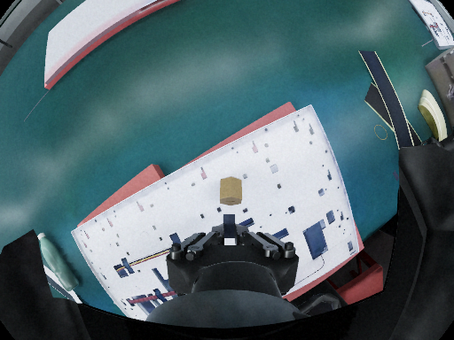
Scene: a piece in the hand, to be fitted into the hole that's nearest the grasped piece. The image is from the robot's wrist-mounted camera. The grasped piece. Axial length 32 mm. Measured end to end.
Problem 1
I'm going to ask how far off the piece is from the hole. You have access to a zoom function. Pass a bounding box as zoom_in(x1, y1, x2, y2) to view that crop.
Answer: zoom_in(180, 180, 280, 280)
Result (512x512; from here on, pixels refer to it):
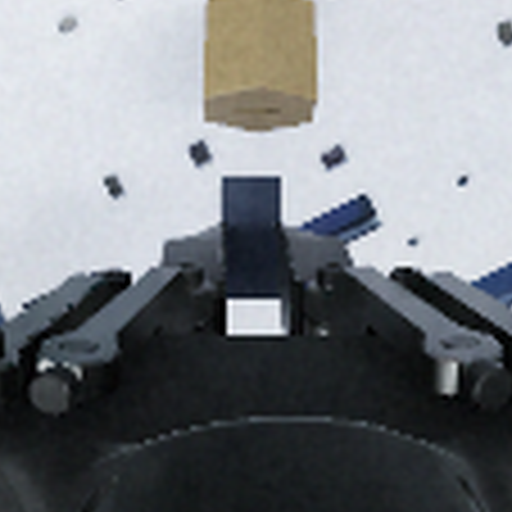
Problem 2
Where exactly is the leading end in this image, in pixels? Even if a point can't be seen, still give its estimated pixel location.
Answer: (250, 175)
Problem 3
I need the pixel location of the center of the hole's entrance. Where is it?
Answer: (259, 111)
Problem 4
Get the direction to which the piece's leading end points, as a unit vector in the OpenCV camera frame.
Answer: [0.01, -0.89, 0.45]
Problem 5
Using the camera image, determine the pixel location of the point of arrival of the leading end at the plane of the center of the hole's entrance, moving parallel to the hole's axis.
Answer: (251, 113)
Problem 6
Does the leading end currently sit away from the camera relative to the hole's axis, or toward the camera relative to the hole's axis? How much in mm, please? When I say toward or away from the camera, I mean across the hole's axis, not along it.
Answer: Unclear from this view: probably between 10.0 mm toward and 4.0 mm away. I'd look again from closer, or from another side.
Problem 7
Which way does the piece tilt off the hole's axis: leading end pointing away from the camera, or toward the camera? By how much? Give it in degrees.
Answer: 5° toward
